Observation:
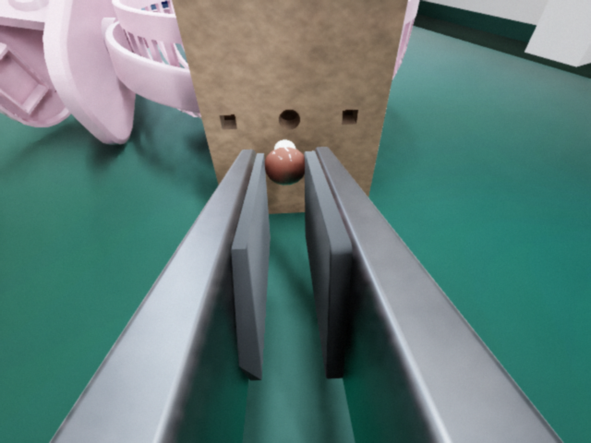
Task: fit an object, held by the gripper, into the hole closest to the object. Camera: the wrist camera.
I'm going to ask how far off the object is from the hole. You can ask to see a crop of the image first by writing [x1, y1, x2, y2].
[230, 90, 330, 190]
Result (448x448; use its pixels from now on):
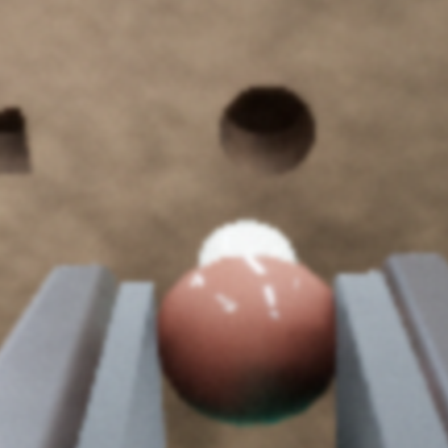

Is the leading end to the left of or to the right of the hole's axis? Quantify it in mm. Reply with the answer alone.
left, 2.1 mm

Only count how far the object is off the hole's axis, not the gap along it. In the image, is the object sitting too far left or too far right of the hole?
Left

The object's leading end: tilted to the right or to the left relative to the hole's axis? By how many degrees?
0 degrees
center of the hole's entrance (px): (267, 132)
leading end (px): (247, 266)
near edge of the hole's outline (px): (264, 84)
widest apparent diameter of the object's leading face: 97 px
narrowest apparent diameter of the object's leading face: 84 px
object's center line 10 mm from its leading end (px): (250, 348)
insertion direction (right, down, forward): [-0.05, -0.71, 0.71]
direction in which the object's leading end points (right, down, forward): [-0.05, -0.70, 0.71]
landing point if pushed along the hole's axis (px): (241, 134)
